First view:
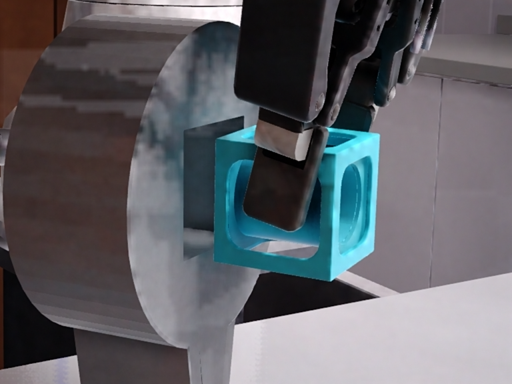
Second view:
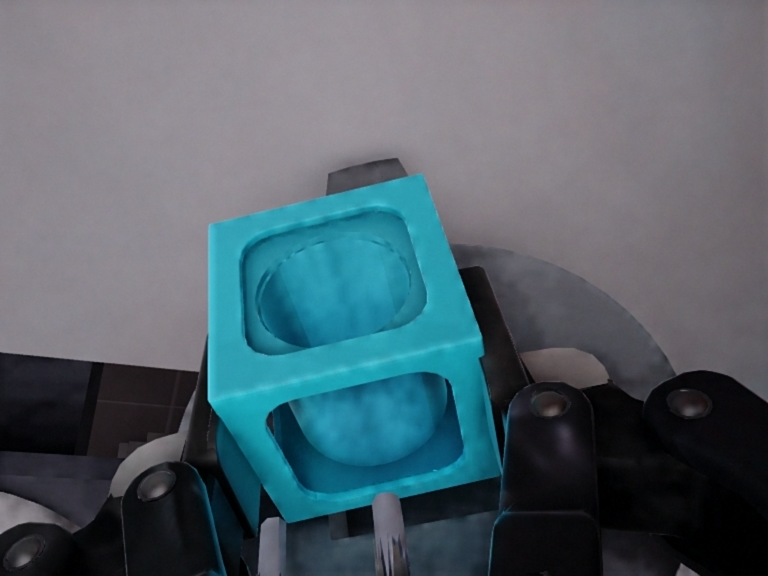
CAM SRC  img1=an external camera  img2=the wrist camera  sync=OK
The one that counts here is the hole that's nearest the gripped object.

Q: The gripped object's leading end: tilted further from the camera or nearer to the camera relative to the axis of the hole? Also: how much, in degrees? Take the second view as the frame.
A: 1° nearer
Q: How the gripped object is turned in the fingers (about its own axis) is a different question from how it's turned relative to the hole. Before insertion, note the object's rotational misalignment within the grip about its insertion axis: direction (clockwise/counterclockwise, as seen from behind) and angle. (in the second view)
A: Counterclockwise, 2°
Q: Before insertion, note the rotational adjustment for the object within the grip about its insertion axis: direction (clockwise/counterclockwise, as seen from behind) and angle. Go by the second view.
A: Clockwise, 2°
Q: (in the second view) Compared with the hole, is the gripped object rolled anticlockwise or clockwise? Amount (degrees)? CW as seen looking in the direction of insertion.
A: 1° anticlockwise
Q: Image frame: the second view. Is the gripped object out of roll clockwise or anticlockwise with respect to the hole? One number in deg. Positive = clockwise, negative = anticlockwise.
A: -1
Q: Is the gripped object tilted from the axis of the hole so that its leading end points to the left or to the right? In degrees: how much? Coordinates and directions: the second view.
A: 1° right
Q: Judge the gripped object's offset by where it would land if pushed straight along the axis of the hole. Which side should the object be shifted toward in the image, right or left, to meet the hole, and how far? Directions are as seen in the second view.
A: Right, 8.9 mm
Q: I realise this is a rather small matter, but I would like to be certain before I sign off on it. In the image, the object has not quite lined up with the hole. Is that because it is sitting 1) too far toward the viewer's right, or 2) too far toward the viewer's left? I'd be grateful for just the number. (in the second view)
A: 2
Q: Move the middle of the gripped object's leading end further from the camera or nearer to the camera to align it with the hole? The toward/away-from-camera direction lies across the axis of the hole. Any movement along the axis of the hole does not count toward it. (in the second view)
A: Nearer
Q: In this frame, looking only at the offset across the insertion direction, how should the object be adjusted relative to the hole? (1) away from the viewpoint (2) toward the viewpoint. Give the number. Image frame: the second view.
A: 2
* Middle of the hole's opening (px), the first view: [214, 185]
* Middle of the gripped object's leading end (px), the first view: [241, 189]
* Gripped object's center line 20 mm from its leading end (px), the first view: [291, 196]
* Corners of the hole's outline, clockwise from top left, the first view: [183, 130], [244, 111], [242, 235], [183, 265]
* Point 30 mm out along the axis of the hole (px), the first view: [290, 195]
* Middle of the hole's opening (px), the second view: [420, 424]
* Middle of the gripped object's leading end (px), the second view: [375, 410]
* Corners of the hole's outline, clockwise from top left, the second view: [312, 364], [492, 323], [552, 499], [331, 547]
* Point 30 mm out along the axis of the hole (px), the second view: [401, 345]
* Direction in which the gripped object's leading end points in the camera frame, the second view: [0.18, 0.67, 0.71]
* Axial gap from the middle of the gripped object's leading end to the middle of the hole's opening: 6.1 mm
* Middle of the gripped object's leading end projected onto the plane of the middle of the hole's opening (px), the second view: [380, 425]
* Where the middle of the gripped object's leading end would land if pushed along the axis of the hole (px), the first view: [226, 187]
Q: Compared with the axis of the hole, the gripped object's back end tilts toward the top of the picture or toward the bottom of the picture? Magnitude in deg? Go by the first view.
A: 1° down
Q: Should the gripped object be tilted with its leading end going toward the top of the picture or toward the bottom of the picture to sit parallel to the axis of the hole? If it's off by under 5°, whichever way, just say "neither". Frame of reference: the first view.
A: neither
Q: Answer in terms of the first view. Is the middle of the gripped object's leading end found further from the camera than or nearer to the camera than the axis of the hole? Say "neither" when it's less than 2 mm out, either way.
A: Further
